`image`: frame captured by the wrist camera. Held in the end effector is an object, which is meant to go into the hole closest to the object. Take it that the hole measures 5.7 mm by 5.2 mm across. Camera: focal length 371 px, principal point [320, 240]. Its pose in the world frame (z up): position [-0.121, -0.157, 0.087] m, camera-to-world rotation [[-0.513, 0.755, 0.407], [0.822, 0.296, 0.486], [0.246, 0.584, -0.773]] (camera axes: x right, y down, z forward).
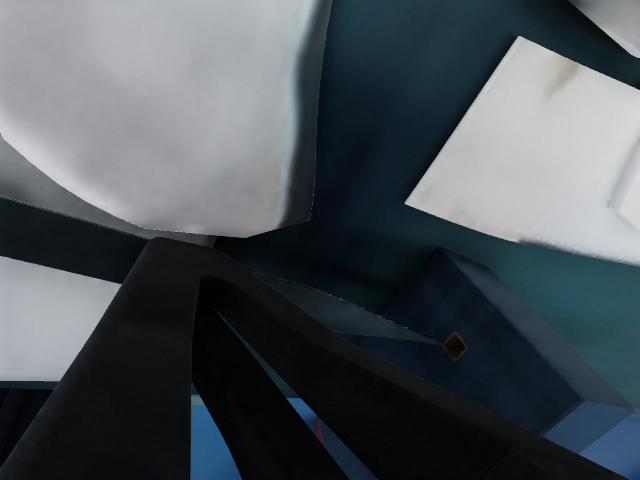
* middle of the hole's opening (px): [454, 346]
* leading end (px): [438, 341]
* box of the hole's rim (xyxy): [444, 333, 465, 359]
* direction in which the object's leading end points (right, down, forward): [0.82, 0.31, 0.48]
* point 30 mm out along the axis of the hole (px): [379, 327]
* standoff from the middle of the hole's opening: 2.1 mm
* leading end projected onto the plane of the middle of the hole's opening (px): [442, 342]
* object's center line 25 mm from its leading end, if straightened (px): [376, 326]
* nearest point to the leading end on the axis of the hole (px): [450, 345]
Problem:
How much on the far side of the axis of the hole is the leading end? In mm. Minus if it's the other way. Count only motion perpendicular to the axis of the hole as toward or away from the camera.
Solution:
4.5
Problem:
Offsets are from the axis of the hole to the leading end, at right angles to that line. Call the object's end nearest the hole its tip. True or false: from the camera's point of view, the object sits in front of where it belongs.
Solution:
False
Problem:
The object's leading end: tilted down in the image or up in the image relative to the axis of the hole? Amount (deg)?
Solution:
1° down
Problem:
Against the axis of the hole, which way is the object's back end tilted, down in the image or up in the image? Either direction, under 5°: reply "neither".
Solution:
neither
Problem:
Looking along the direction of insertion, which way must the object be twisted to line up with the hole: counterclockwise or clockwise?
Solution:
clockwise
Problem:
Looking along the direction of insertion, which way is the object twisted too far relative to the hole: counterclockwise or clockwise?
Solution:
counterclockwise
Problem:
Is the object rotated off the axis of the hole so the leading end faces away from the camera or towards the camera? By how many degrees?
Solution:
0°
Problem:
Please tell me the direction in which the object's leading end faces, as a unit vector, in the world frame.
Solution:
[0.01, 1.00, 0.01]
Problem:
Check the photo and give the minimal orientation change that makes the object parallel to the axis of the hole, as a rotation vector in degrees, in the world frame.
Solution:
[-1, 0, 1]
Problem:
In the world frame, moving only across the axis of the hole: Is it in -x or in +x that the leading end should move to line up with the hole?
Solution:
-x
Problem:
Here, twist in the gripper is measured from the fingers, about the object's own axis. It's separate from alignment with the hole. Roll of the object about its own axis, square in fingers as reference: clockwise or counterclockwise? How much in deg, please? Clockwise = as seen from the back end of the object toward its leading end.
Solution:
22° counterclockwise
